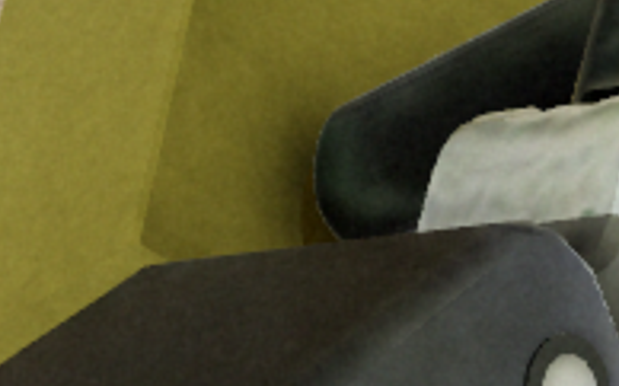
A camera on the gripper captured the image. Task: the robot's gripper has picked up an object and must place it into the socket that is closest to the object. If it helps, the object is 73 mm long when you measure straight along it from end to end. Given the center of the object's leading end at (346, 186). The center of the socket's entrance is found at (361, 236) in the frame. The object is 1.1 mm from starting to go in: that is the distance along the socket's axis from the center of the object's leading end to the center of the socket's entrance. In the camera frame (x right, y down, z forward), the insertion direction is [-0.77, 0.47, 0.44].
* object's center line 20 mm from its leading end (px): (540, 87)
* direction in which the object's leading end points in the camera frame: [-0.79, 0.43, 0.43]
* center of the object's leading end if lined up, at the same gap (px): (371, 230)
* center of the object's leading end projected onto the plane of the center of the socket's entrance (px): (336, 191)

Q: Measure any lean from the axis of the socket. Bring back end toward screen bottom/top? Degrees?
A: Toward screen top, 2.9°

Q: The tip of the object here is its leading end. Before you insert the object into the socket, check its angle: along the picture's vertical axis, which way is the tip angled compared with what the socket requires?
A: Up

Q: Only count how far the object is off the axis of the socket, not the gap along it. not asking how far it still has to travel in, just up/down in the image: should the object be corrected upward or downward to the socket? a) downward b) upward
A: a
